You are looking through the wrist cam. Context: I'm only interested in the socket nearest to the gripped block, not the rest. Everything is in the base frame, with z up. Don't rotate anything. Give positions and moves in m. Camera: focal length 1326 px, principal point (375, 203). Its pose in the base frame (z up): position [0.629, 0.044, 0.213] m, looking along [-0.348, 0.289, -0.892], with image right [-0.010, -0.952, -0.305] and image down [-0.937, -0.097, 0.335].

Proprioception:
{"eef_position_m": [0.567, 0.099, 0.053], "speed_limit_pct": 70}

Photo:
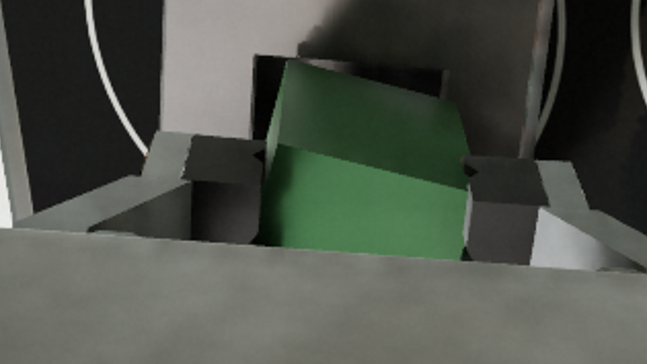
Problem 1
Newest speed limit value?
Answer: 70%

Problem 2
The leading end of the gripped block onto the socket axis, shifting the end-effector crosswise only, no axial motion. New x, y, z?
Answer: [0.567, 0.099, 0.053]
